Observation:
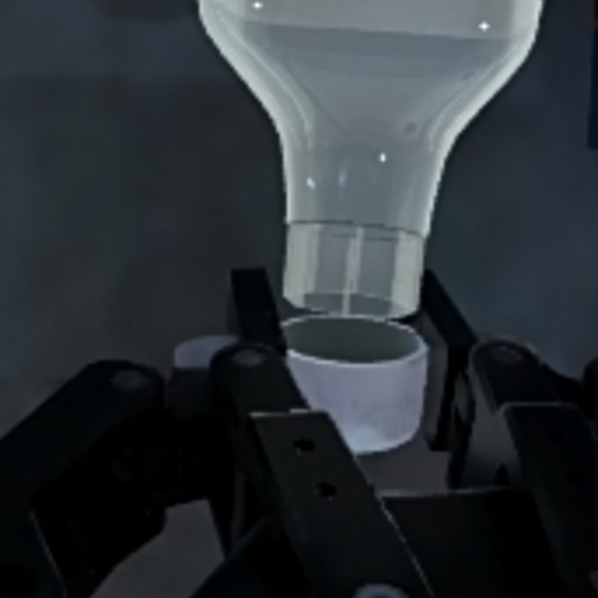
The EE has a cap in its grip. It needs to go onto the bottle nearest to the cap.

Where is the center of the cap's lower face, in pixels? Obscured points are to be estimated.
x=348, y=338

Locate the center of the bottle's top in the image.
x=349, y=303

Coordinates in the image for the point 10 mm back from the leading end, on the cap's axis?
x=344, y=388

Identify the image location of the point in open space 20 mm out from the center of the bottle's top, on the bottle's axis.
x=337, y=406

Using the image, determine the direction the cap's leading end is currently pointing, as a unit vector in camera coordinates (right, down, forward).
[0.00, -0.97, -0.26]

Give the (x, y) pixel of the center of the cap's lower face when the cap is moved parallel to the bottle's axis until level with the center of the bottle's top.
x=352, y=303

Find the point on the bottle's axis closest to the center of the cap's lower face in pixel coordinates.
x=345, y=337

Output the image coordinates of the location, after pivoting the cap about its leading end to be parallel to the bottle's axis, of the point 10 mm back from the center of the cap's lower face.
x=342, y=389

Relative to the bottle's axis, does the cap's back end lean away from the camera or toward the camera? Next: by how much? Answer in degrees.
5° away

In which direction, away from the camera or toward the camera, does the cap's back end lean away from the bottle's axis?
Away

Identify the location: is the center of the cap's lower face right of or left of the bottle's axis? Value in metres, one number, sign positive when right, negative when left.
0.0005

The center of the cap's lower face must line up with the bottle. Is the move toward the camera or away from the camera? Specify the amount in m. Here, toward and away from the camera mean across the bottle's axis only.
Unclear from this view: somewhere between 0.0060 m toward and 0.0090 m away. A closer look or another angle would help.

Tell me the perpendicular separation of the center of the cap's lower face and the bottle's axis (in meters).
0.0005
